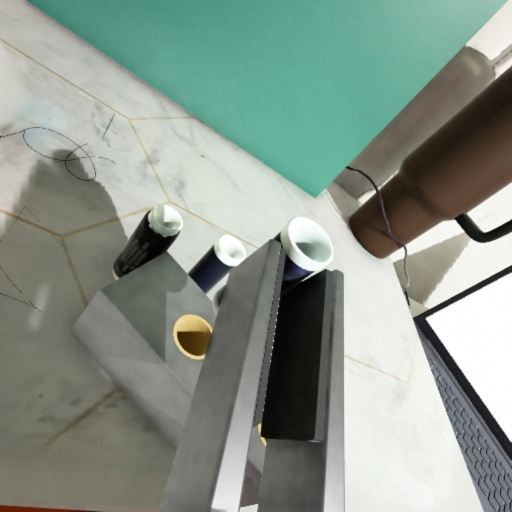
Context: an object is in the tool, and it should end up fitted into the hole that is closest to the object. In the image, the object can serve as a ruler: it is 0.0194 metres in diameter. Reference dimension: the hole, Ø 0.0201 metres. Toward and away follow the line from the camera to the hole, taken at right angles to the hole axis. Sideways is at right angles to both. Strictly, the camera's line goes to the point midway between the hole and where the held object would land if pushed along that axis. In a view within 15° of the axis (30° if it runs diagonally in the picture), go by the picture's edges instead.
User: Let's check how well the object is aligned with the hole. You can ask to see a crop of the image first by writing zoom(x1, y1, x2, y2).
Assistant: zoom(150, 150, 420, 420)
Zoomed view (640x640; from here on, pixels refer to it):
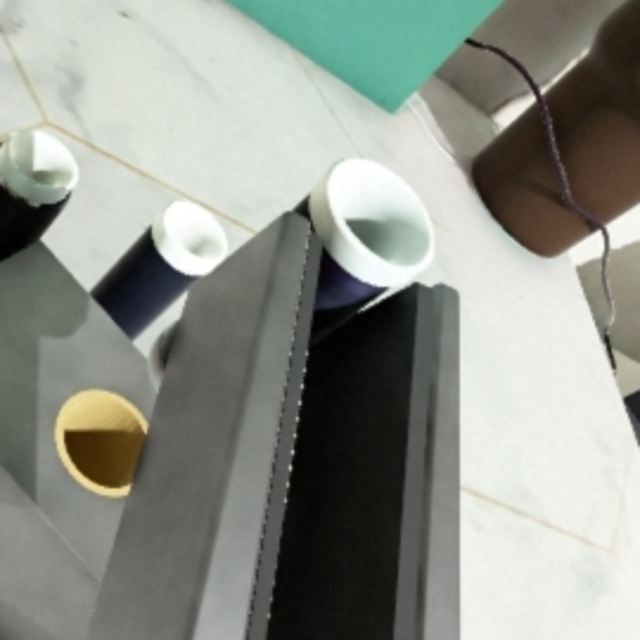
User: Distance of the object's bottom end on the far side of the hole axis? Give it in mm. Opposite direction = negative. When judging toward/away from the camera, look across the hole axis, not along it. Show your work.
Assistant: Leading end at [193, 372], hole at [107, 441]
Gap along the axis ≈ 29.9 mm
Pushed straight in, it lands at [112, 437]
Its miss has a component of 6.6 px farther from the camera
Scale that way ≈ 3.85 px/mm
Offset = 6.6 / 3.85 = 1.7 mm
Answer: 1.7
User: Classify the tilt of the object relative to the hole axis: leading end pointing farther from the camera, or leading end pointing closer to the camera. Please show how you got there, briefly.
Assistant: If it were straight, the object would be seen about 46° from end-on
It's seen about 37° from end-on
Its back end leans 46 - 37 = 9° closer to the camera, so its leading end points farther from the camera
Answer: Farther
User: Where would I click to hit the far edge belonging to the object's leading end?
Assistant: [223, 347]
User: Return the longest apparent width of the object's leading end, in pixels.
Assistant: 103 px
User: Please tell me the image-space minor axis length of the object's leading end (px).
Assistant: 82 px
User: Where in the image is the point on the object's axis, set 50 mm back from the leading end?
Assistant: [352, 238]
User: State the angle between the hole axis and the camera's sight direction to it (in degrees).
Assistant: 39°
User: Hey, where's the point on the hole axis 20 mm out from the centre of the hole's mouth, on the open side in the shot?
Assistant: [159, 399]
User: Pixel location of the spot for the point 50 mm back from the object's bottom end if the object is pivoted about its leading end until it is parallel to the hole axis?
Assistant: [376, 223]
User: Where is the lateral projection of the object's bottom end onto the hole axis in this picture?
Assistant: [187, 376]
